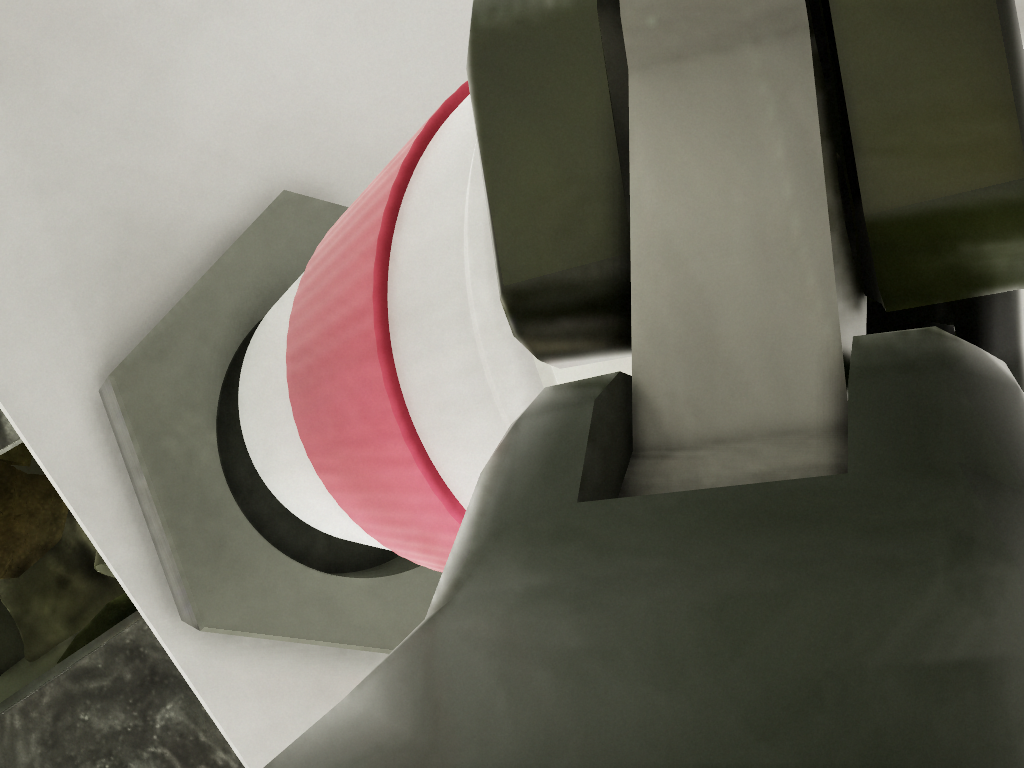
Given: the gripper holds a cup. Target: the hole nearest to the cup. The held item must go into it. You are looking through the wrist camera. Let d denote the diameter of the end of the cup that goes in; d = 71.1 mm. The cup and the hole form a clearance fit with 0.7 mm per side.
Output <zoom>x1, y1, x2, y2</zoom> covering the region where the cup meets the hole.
<zoom>140, 160, 690, 710</zoom>
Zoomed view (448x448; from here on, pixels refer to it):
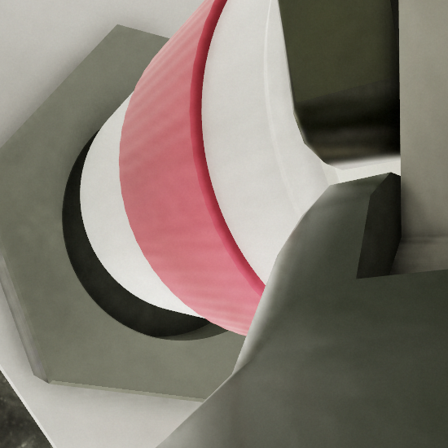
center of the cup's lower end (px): [193, 197]
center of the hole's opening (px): [186, 217]
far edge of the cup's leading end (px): [291, 168]
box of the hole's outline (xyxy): [62, 97, 297, 340]
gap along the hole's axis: 2.9 mm
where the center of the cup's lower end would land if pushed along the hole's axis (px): [190, 198]
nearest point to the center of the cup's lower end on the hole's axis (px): [188, 216]
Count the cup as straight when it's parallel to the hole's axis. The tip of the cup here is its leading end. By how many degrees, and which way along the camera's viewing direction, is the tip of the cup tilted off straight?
3° toward the camera
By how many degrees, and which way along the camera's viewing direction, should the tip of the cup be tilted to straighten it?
3° away from the camera
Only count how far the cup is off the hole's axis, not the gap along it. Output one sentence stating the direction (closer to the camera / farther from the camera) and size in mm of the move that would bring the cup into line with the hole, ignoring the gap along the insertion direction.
Move it 3.1 mm closer to the camera.
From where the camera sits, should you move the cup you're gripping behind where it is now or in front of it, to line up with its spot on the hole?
In front
